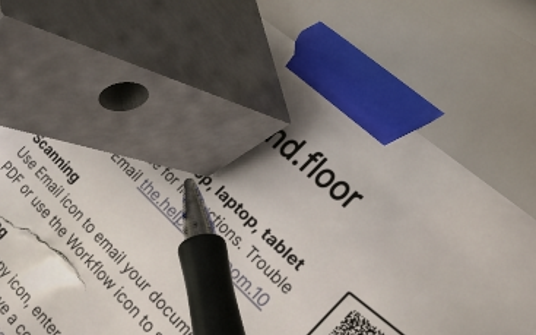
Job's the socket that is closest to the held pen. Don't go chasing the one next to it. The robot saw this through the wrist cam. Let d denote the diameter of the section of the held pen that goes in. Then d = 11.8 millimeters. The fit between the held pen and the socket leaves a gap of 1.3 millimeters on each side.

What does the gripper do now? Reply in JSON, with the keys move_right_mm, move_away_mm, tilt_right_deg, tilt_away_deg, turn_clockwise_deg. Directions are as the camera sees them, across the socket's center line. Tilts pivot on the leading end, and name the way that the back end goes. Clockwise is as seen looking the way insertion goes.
{"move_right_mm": -12.9, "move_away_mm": 9.0, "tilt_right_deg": 1, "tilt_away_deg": 6, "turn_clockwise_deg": 0}

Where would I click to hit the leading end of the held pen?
x=189, y=180

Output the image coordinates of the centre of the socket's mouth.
x=123, y=97

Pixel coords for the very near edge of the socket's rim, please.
x=120, y=82

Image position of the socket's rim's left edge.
x=98, y=101

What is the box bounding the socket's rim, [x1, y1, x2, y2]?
[98, 82, 148, 111]

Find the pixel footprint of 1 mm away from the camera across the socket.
2.0

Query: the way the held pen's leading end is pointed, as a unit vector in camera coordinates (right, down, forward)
[-0.19, -0.86, 0.47]

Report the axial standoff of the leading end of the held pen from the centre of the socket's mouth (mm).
33.7

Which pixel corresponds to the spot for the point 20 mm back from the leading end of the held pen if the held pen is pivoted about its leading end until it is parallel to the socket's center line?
x=204, y=254
